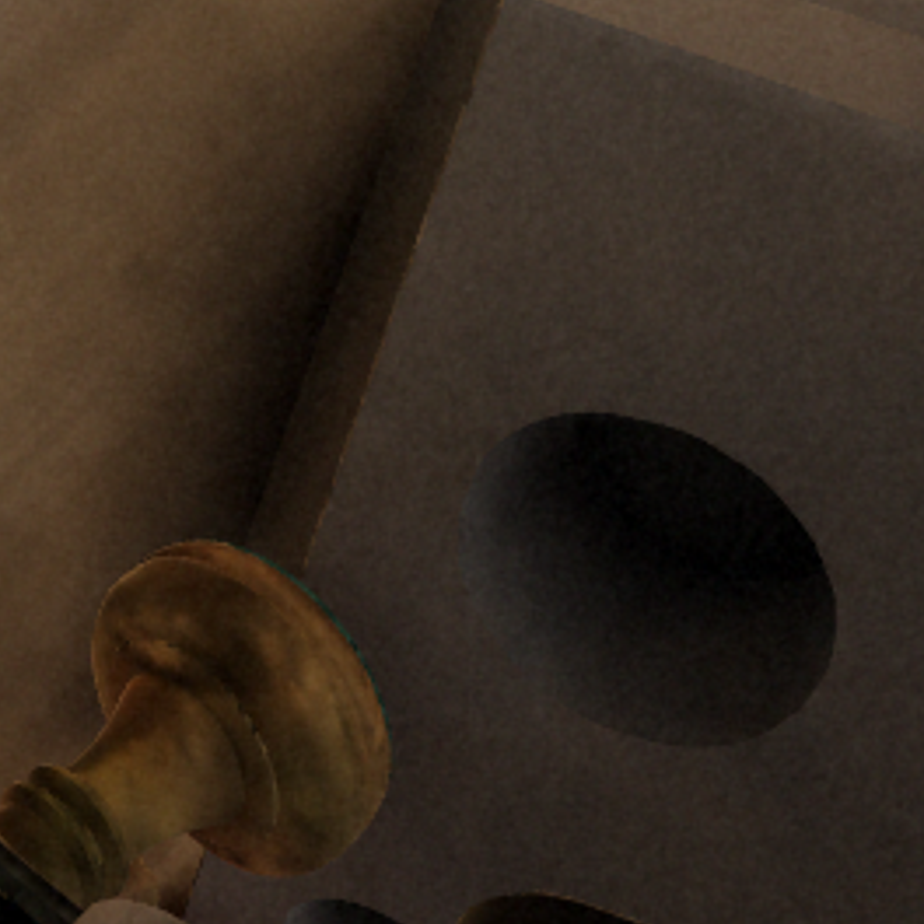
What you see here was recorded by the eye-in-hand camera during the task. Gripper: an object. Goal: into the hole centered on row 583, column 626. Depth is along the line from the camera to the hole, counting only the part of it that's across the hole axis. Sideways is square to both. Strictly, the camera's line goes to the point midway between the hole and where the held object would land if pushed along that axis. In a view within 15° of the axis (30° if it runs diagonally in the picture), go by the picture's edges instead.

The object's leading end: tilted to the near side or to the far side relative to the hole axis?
near side
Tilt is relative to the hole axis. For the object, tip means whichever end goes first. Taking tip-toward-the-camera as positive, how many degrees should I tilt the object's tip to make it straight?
-4 degrees
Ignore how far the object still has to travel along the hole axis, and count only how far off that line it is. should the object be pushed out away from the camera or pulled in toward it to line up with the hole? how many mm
pulled in toward the camera, 22.2 mm
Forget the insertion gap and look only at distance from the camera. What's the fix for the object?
Move it toward the camera.
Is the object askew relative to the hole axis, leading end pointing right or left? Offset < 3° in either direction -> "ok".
right
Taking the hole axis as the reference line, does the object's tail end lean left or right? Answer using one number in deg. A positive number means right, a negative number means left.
-5
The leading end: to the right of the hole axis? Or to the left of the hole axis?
left
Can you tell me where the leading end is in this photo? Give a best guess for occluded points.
(263, 681)
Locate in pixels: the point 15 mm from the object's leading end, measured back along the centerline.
(159, 762)
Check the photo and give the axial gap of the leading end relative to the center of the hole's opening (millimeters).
20.5
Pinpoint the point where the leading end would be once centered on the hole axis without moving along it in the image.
(546, 698)
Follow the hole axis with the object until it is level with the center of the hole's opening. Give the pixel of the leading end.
(362, 585)
